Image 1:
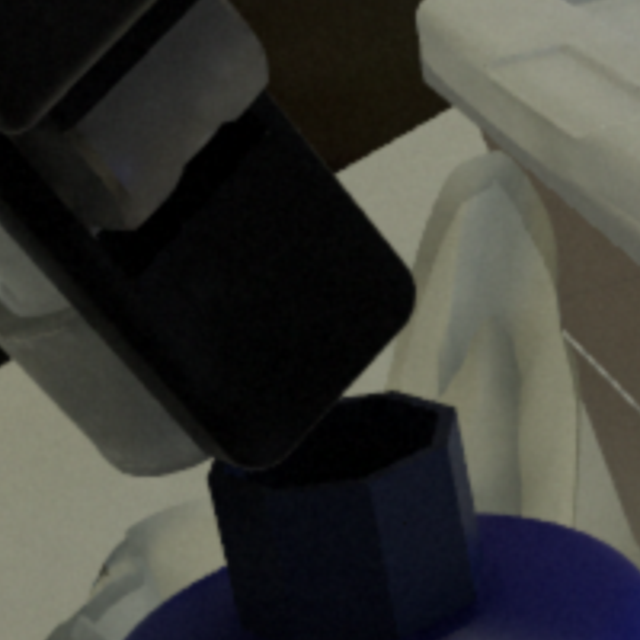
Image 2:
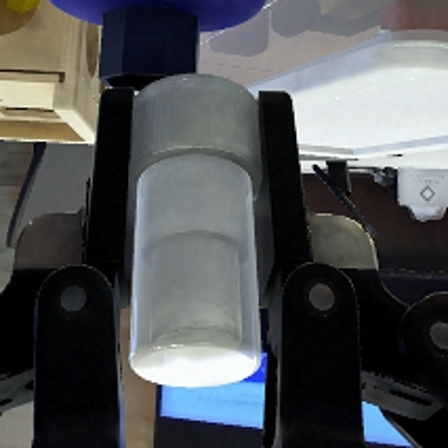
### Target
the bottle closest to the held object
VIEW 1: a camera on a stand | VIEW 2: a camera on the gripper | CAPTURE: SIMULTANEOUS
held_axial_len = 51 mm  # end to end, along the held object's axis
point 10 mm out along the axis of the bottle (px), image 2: x=146, y=130

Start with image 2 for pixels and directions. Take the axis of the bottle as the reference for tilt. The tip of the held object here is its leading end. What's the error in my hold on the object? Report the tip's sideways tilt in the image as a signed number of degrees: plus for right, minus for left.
-2°

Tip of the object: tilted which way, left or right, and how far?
2° to the left
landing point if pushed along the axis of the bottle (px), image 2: x=195, y=83
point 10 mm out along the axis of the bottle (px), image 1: x=308, y=331

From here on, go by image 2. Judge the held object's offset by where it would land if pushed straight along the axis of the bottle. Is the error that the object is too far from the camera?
No

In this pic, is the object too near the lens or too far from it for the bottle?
Too near
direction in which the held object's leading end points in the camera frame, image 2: [-0.01, -0.74, 0.67]

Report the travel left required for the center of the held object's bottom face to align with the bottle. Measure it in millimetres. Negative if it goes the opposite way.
10
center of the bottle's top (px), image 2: x=148, y=83

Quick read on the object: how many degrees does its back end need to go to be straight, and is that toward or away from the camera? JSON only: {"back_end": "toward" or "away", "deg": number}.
{"back_end": "away", "deg": 28}

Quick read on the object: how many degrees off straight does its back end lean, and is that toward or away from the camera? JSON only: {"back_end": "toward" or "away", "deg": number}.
{"back_end": "toward", "deg": 28}
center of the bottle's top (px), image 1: x=331, y=441
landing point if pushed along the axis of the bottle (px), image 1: x=246, y=427
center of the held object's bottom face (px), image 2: x=194, y=115
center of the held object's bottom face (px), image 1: x=229, y=355
